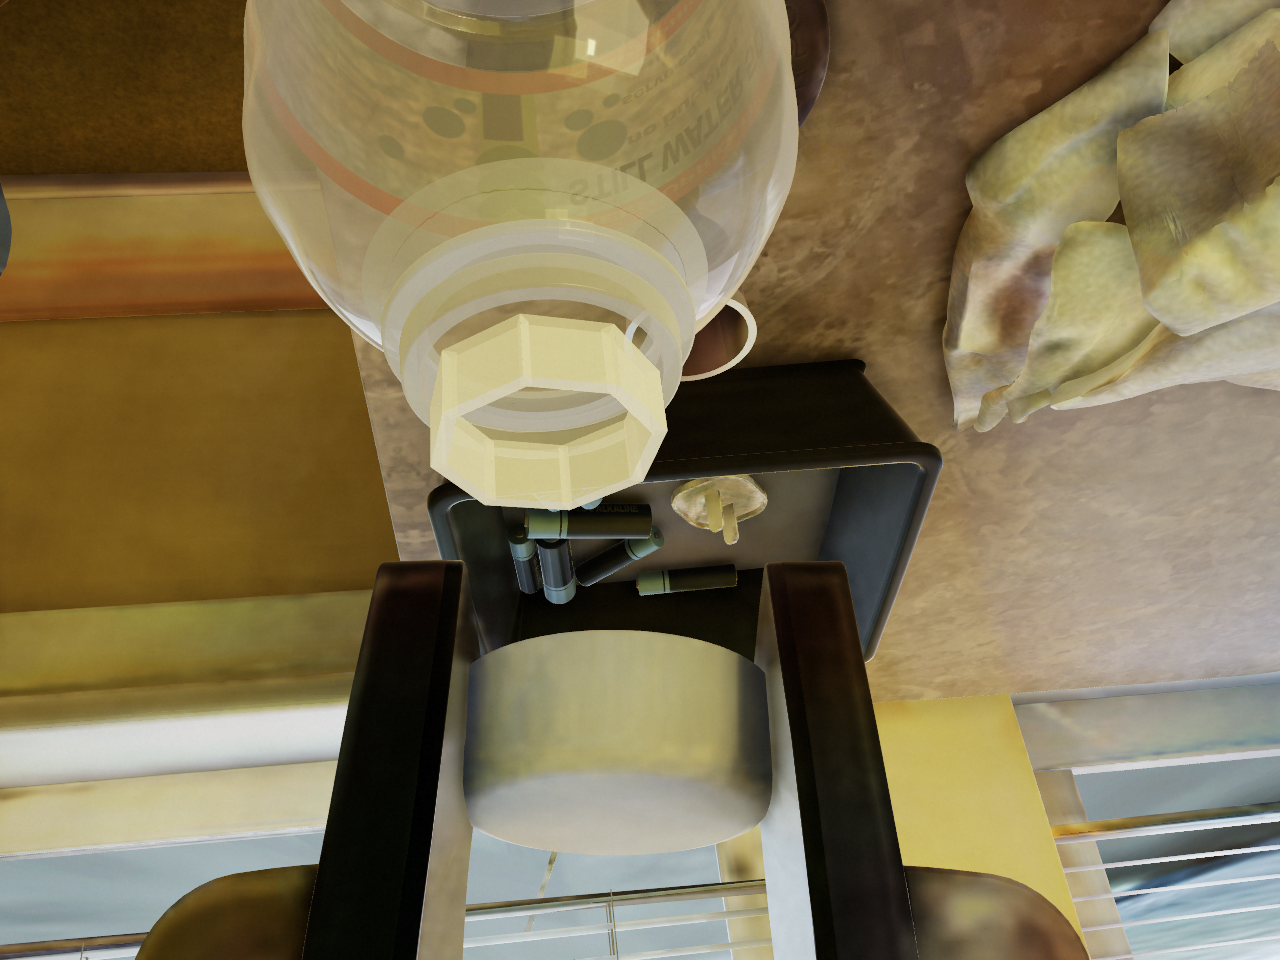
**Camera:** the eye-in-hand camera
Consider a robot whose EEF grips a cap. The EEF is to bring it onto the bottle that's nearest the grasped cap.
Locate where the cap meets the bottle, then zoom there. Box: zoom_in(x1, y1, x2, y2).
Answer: zoom_in(230, 300, 890, 960)
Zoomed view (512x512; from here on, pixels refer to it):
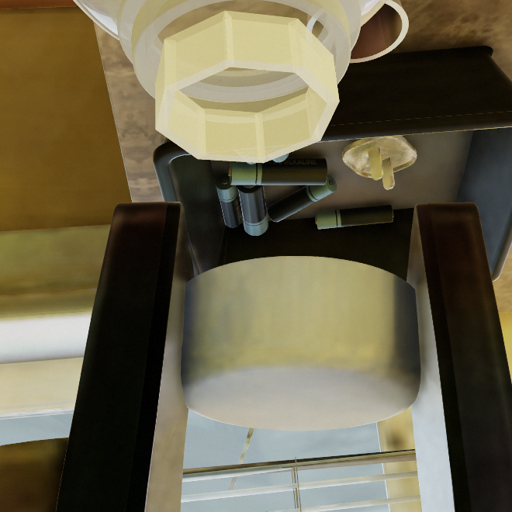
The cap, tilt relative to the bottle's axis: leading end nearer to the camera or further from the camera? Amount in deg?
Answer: 0.6° nearer
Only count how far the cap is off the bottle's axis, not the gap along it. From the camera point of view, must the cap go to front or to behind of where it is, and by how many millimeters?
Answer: To front, 5.4 mm
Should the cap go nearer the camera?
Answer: Yes
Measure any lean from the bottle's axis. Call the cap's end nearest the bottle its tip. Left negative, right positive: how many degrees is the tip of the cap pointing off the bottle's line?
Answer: 5.4°
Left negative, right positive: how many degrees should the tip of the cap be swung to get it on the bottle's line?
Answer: -5.4°
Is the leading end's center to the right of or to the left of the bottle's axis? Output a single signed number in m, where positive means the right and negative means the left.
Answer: +0.0042
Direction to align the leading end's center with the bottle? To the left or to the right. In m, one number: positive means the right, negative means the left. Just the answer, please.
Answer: -0.0042
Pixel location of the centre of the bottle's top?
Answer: [247, 115]
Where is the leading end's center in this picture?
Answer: [298, 306]
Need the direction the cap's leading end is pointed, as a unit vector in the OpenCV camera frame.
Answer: [0.00, -0.84, 0.54]
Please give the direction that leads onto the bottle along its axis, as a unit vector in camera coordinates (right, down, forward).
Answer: [-0.10, -0.84, 0.54]
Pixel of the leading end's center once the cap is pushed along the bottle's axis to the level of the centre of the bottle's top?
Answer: [282, 136]
